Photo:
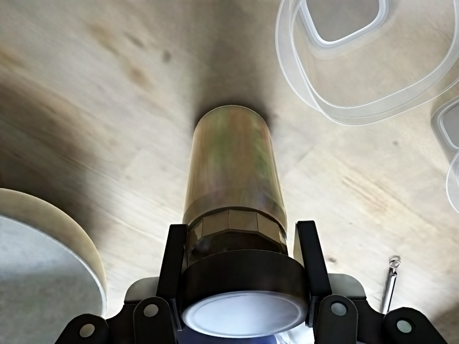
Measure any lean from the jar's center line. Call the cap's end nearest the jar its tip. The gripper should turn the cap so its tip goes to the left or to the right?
So the tip goes to the right.
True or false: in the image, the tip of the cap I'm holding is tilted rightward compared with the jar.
False
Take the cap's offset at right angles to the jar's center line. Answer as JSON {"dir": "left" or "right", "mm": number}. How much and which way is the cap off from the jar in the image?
{"dir": "right", "mm": 3}
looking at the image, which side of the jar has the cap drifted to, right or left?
right
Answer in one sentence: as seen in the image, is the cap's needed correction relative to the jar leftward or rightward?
Its needed correction is leftward.
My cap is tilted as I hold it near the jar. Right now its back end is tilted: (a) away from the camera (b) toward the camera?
a
